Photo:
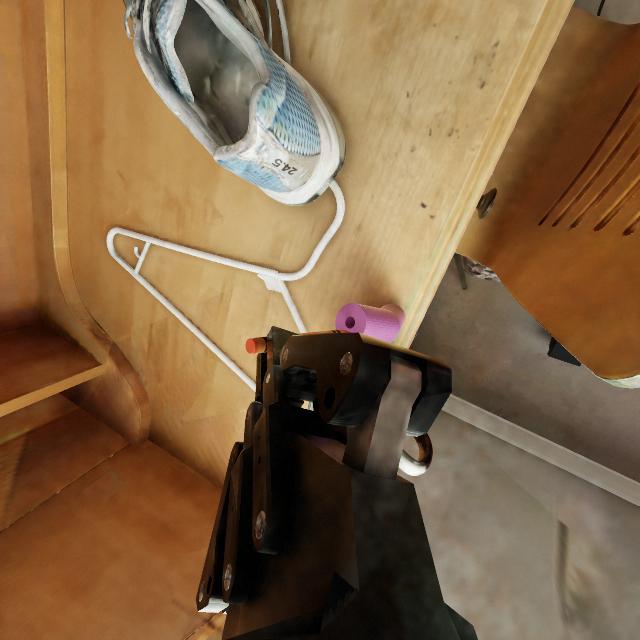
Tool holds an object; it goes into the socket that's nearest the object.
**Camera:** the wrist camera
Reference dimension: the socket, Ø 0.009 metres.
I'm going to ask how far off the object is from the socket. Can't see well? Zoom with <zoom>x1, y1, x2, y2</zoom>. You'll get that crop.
<zoom>300, 280, 400, 380</zoom>
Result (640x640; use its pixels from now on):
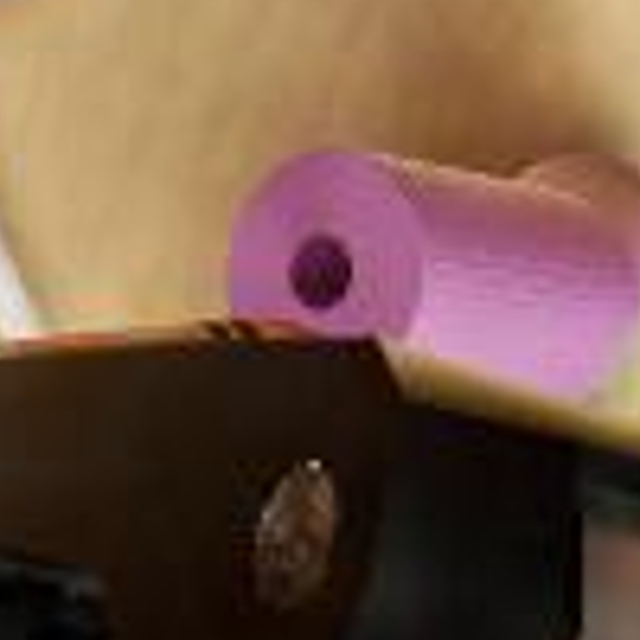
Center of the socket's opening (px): [320, 272]
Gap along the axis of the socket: 0.004 m
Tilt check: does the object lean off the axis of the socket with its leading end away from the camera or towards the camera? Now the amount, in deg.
Hard to tell from this view: somewhere between 3.0° towards and 32.0° away. A closer look or another angle would help.
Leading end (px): [322, 346]
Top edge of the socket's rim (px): [324, 233]
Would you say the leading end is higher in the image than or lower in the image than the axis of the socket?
Lower
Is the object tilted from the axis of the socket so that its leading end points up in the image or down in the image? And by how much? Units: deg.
Unclear from this view: probably between 17.0° up and 17.0° down. I'd look again from closer, or from another side.
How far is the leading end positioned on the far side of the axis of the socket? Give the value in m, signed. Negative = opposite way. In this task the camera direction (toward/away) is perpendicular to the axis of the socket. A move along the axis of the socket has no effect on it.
-0.004
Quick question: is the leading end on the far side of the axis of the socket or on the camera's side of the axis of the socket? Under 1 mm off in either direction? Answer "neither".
Camera's side
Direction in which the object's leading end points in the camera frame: [0.64, -0.03, 0.77]
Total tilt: 7.3°
